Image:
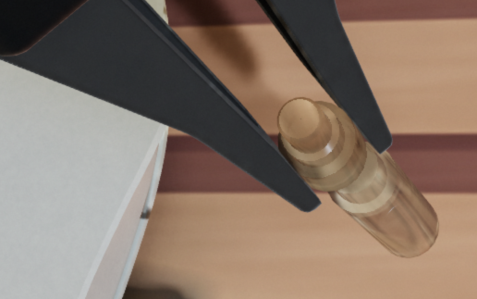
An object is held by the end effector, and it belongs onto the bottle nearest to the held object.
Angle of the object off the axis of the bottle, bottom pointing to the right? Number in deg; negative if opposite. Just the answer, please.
-1
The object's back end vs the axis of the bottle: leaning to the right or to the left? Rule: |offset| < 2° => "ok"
ok
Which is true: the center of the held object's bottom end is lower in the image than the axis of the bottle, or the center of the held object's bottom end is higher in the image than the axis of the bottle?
Higher
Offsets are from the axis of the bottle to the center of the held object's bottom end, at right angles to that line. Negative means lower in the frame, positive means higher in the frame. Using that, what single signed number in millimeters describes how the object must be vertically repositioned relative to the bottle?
-2 mm
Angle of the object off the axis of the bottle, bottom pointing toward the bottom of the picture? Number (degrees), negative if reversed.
0
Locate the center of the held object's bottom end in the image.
[329, 154]
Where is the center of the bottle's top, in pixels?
[349, 165]
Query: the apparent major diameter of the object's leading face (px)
76 px
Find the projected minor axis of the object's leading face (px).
72 px
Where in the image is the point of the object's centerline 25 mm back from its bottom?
[303, 123]
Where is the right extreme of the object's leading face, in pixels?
[367, 152]
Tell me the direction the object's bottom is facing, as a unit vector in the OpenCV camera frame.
[0.19, 0.24, 0.95]
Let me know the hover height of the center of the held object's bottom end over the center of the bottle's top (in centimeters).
0.2 cm
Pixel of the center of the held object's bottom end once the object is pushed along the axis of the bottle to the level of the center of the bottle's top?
[331, 156]
